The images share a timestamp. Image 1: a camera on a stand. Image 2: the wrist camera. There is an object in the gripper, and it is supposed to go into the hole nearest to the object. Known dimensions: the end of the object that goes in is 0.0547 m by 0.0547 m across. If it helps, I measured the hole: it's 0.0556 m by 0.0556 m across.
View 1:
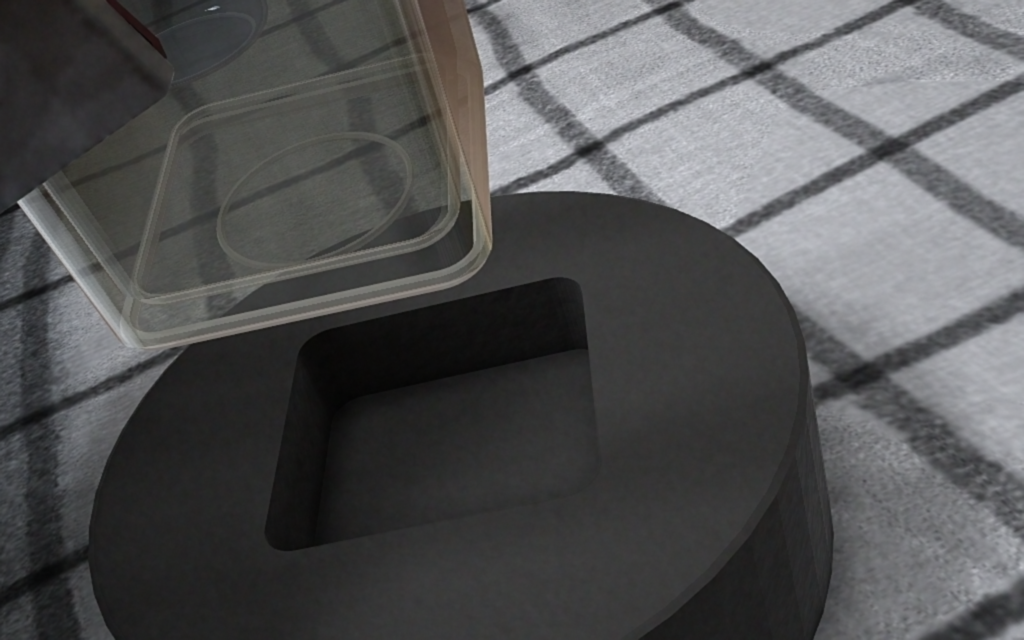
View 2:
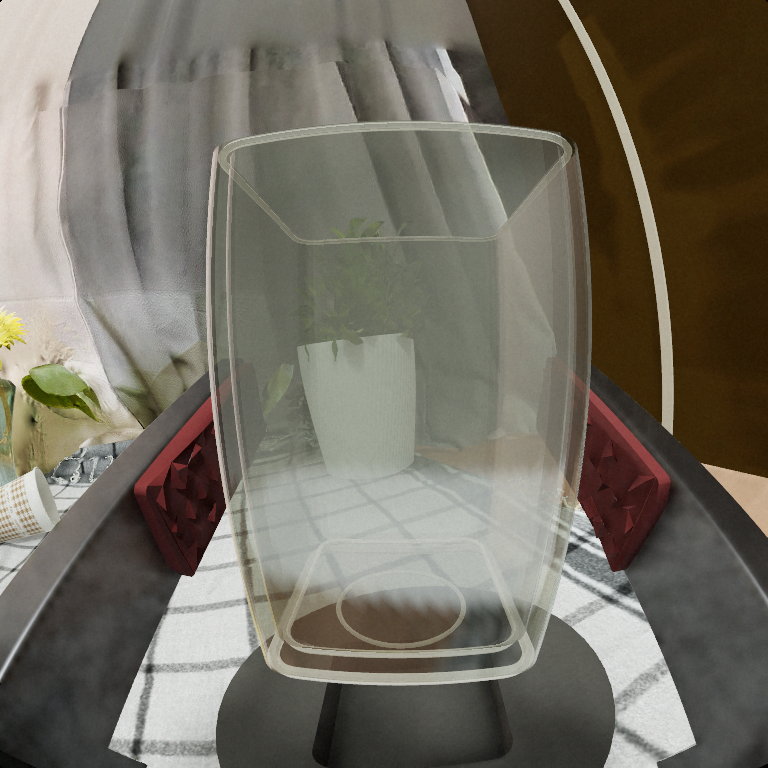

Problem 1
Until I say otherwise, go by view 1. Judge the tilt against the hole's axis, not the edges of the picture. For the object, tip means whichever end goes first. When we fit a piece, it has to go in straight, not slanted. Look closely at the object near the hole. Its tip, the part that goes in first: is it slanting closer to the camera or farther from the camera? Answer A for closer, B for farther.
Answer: B
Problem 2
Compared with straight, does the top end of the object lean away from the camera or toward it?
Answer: toward
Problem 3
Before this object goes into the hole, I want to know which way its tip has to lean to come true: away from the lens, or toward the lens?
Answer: Toward the lens
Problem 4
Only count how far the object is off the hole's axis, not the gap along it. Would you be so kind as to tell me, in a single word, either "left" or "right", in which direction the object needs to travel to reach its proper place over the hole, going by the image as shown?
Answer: right
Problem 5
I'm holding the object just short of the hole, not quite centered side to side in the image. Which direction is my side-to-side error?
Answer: Leftward.
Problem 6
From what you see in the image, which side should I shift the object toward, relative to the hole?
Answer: The right
